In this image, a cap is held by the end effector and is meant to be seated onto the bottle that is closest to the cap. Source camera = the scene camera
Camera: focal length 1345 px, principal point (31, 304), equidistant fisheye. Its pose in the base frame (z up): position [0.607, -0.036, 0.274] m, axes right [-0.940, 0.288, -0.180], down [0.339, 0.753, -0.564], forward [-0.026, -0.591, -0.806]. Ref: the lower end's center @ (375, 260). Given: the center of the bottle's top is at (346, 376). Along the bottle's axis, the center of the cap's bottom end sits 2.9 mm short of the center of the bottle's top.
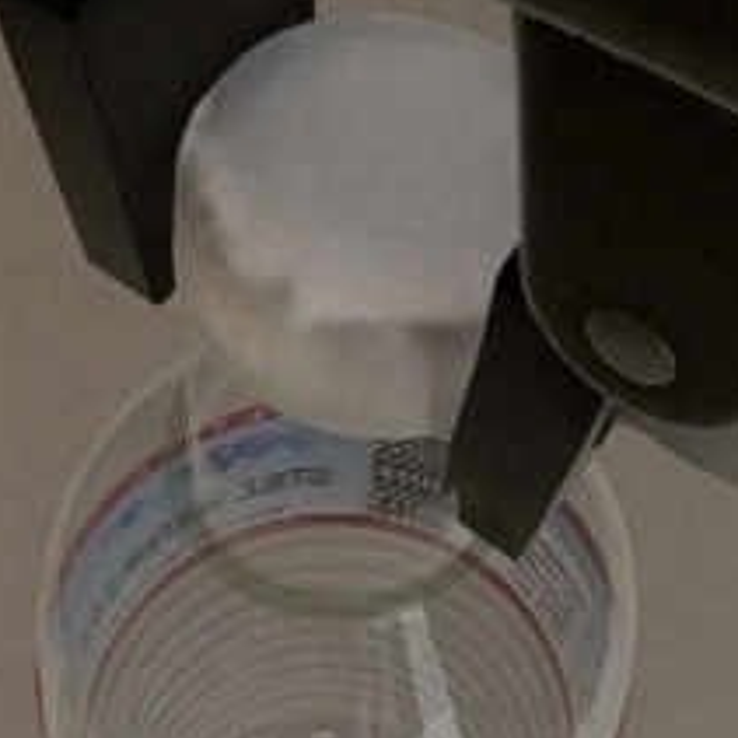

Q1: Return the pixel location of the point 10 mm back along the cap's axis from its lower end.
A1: (391, 172)
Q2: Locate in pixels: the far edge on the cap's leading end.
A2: (378, 106)
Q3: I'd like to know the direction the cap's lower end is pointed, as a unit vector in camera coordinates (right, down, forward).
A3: [0.11, 0.53, 0.84]
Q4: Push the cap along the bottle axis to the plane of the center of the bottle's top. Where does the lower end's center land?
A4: (374, 284)
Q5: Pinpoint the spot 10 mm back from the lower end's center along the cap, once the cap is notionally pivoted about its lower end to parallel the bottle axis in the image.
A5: (379, 168)
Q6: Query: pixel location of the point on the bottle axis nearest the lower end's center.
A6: (346, 354)
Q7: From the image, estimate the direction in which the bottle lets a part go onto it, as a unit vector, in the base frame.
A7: [0.00, 0.00, -1.00]
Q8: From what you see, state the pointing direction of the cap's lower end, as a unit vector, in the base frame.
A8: [0.05, -0.06, -1.00]
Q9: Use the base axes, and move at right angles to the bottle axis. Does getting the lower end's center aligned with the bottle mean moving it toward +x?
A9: yes
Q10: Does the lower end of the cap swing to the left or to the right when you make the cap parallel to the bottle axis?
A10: right
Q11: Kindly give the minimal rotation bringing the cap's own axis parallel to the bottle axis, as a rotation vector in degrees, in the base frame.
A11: [4, 3, 0]
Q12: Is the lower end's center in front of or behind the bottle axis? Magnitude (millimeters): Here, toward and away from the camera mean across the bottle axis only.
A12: behind, 7.8 mm
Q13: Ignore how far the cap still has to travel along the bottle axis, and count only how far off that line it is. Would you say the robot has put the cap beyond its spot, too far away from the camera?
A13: Yes
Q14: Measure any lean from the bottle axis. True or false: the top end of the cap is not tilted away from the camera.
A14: True
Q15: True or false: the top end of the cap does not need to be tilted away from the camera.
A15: False
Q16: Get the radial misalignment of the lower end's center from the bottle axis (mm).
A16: 8.0 mm
